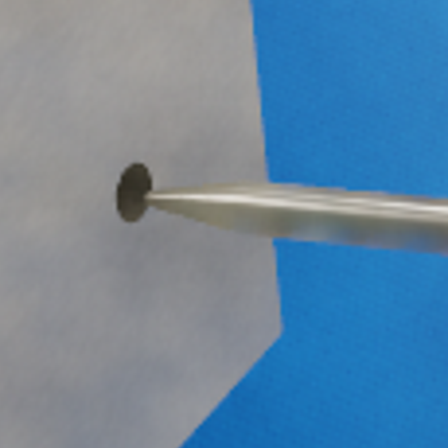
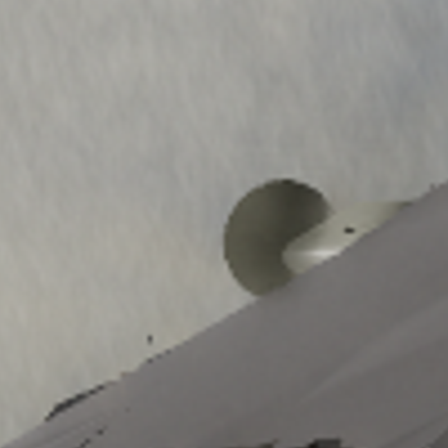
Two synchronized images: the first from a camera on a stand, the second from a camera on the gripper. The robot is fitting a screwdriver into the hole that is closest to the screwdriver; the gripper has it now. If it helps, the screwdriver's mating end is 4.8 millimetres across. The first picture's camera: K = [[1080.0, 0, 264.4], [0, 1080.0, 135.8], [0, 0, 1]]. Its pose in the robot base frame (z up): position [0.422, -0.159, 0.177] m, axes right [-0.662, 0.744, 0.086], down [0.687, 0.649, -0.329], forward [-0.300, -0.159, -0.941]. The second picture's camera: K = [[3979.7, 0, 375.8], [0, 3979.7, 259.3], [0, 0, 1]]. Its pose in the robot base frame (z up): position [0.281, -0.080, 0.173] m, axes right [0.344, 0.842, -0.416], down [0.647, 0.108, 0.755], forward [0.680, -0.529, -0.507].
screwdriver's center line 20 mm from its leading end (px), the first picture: (364, 219)
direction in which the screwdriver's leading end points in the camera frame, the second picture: [-0.37, -0.01, 0.93]
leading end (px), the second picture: (297, 255)
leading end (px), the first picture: (148, 198)
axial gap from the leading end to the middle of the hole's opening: 2 mm
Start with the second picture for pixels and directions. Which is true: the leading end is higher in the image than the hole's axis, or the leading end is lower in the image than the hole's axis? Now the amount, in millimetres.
0 mm
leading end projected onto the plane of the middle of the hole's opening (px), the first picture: (132, 195)
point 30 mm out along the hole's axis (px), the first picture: (446, 238)
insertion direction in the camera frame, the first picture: [-0.88, -0.10, 0.47]
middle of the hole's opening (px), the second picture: (281, 240)
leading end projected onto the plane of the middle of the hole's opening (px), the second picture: (284, 247)
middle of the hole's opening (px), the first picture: (134, 192)
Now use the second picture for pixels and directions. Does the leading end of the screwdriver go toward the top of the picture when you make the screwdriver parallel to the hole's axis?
yes
